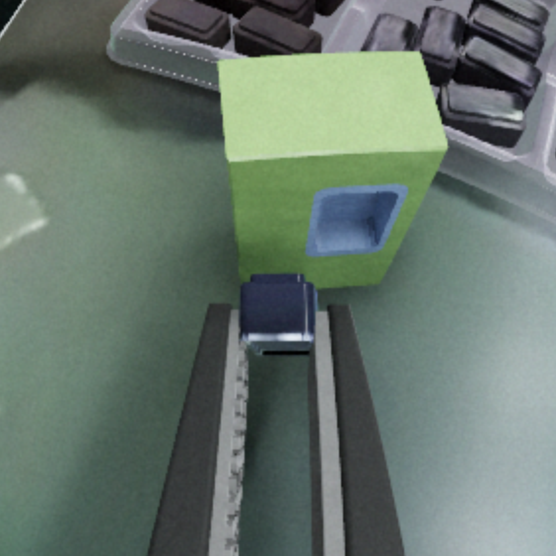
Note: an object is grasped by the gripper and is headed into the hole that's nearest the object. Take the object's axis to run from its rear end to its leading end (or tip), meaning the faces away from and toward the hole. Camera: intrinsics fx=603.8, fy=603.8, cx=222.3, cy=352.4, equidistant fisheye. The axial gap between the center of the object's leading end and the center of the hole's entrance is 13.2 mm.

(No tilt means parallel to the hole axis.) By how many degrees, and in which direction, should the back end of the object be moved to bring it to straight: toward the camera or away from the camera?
6°, toward the camera

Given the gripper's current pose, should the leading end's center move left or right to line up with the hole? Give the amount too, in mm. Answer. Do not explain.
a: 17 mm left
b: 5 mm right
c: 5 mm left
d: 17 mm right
d

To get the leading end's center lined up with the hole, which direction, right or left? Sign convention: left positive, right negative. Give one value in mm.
-17

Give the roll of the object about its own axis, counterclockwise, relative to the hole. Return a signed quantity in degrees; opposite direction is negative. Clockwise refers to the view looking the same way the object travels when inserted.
7

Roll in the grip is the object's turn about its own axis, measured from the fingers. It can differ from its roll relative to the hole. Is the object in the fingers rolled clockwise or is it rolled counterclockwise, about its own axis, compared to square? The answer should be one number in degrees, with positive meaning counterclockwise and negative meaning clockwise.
6
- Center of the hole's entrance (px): (352, 224)
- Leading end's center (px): (282, 286)
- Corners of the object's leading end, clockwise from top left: (248, 273), (304, 272), (310, 298), (264, 298)
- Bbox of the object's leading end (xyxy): [248, 272, 310, 298]
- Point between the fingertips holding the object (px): (278, 353)
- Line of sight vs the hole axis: 65 deg
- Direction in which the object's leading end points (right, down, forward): [0.02, -0.99, 0.11]
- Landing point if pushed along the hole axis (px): (276, 230)
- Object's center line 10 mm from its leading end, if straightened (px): (287, 332)
